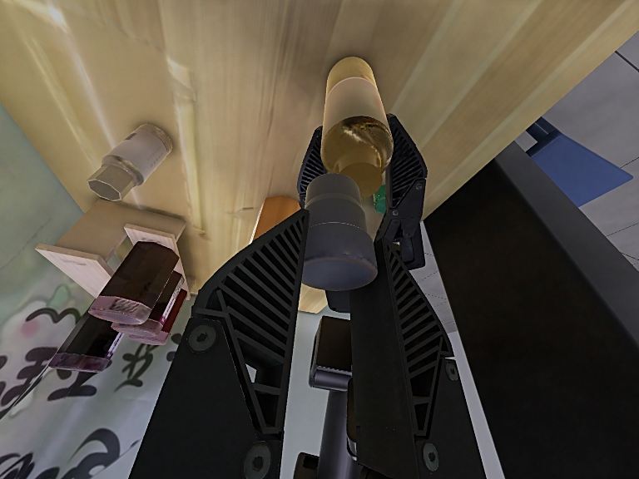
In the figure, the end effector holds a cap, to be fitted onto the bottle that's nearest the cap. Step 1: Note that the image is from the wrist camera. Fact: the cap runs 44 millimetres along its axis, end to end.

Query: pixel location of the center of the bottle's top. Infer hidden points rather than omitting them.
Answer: (359, 182)

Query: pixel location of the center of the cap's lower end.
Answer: (332, 194)

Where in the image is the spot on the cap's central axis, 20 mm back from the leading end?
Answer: (332, 226)

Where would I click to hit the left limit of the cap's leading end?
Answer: (306, 195)

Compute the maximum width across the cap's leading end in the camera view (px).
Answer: 53 px

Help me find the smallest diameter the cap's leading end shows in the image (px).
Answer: 39 px

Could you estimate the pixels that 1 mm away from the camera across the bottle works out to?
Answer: 1.5

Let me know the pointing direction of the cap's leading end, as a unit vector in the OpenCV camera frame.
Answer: [0.04, -0.83, 0.55]

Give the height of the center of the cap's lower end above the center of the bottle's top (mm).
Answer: 15 mm

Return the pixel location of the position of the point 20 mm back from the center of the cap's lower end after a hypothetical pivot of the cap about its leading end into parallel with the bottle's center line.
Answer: (332, 224)

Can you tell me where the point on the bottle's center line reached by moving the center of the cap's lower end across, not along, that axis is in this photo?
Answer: (360, 200)

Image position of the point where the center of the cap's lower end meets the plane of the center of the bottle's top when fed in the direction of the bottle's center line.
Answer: (333, 176)

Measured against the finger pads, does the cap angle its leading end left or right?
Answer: Left

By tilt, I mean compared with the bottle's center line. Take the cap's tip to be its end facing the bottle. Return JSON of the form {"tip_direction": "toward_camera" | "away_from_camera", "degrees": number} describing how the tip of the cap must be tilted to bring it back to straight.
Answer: {"tip_direction": "away_from_camera", "degrees": 4}

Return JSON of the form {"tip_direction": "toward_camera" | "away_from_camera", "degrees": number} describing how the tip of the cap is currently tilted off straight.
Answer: {"tip_direction": "toward_camera", "degrees": 4}

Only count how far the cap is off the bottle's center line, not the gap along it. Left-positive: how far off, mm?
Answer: 14 mm

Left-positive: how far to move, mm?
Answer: -14 mm

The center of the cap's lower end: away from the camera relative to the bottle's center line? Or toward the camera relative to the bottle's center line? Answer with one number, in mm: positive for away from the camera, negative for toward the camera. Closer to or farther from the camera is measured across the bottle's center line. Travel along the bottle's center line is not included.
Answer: -5

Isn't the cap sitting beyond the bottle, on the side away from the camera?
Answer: No

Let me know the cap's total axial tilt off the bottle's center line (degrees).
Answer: 4 deg
